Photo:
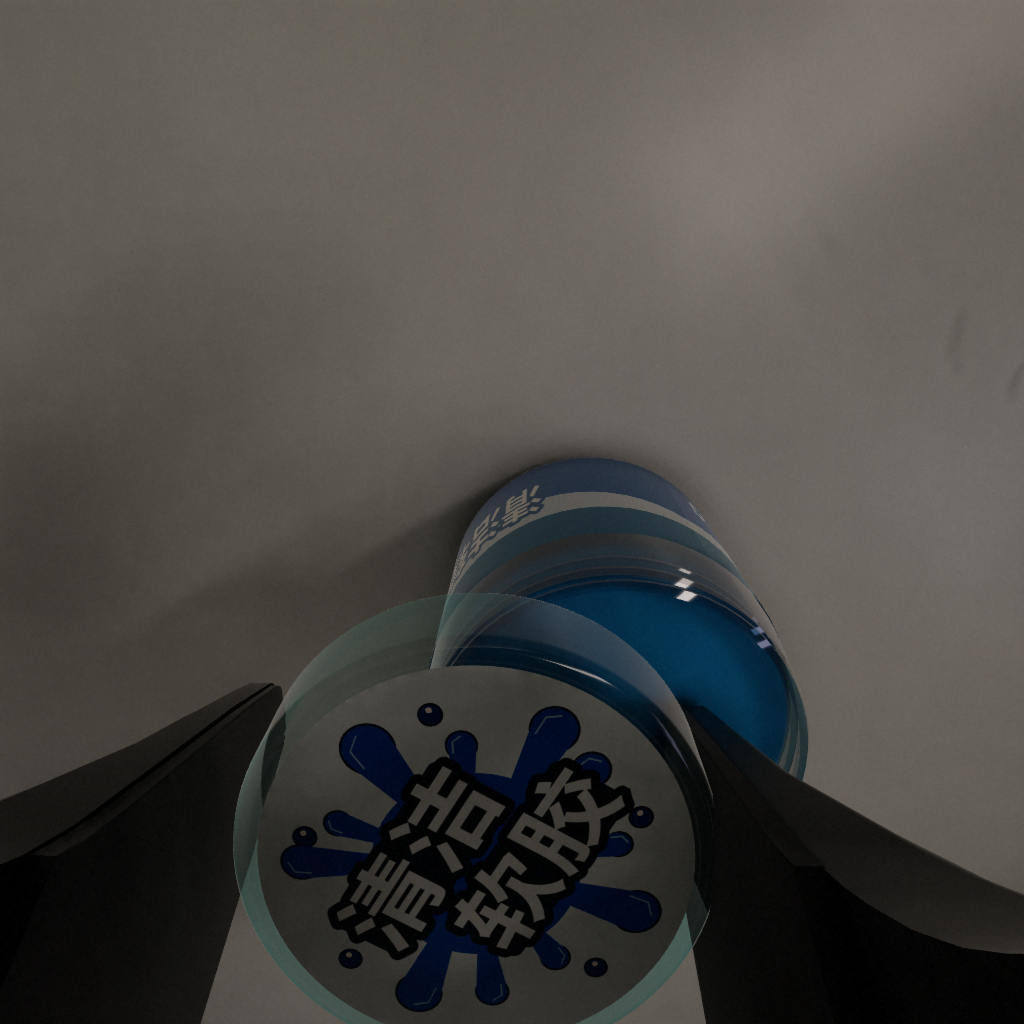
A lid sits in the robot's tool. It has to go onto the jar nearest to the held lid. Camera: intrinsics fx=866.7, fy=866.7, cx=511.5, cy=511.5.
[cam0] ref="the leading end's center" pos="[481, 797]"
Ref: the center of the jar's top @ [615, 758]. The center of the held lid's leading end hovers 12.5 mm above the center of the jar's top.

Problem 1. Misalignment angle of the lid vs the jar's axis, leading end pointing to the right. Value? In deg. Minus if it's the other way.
-1

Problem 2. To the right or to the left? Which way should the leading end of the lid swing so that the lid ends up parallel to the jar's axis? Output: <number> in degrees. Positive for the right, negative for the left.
1

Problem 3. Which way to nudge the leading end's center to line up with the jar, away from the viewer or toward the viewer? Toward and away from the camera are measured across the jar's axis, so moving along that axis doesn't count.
Away

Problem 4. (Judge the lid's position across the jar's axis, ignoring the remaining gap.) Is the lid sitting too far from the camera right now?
No

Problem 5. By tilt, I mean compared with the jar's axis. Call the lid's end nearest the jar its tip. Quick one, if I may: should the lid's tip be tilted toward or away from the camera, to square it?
Toward

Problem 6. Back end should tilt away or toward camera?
away

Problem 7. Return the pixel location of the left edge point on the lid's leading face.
[263, 806]

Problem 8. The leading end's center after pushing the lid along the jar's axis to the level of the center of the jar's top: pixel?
[484, 749]
